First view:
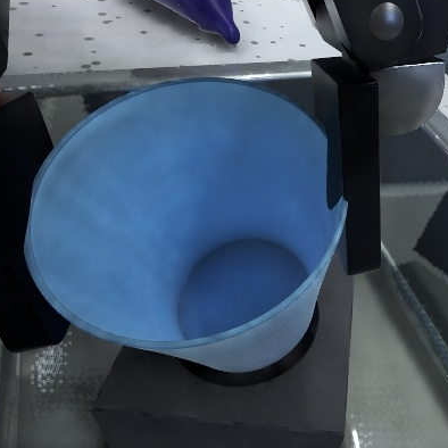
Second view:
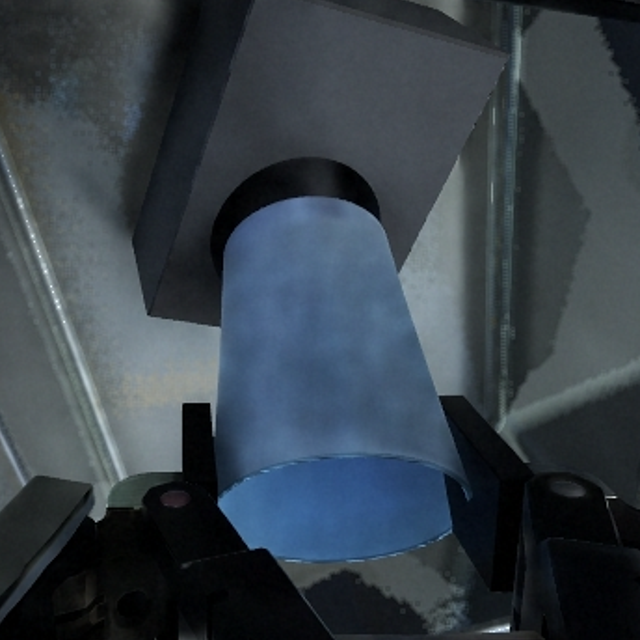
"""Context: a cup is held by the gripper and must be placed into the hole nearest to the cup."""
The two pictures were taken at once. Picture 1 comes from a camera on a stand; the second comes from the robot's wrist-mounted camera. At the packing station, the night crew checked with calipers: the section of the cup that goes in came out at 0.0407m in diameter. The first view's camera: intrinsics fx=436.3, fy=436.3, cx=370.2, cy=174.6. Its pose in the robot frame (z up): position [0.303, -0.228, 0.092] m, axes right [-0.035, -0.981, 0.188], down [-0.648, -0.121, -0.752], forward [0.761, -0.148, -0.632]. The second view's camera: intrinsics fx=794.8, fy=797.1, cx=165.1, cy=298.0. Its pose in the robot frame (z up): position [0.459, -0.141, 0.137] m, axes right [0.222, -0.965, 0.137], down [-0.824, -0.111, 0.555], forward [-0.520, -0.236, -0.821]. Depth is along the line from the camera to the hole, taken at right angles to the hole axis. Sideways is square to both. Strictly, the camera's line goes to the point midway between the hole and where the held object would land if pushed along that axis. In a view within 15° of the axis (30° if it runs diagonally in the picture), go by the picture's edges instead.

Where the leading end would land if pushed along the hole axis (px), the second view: (296, 237)
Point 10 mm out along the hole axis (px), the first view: (247, 294)
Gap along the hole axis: 7 mm
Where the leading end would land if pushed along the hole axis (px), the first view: (247, 314)
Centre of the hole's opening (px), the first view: (247, 314)

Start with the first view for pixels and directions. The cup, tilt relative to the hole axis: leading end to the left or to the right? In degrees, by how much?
Right, 7.0°
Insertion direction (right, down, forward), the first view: [-0.19, 0.75, 0.63]
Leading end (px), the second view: (304, 251)
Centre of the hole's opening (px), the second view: (296, 237)
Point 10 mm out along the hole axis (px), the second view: (307, 258)
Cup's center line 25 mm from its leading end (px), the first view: (234, 272)
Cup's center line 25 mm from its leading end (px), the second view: (315, 336)

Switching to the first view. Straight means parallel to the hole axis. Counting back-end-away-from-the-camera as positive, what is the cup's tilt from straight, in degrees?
-17.9 degrees

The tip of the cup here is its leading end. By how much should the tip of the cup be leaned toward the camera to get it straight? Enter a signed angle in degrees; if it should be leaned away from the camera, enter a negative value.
17.9°
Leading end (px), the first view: (247, 300)

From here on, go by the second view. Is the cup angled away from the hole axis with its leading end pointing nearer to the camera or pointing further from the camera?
Nearer

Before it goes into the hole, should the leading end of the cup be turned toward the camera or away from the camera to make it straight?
away
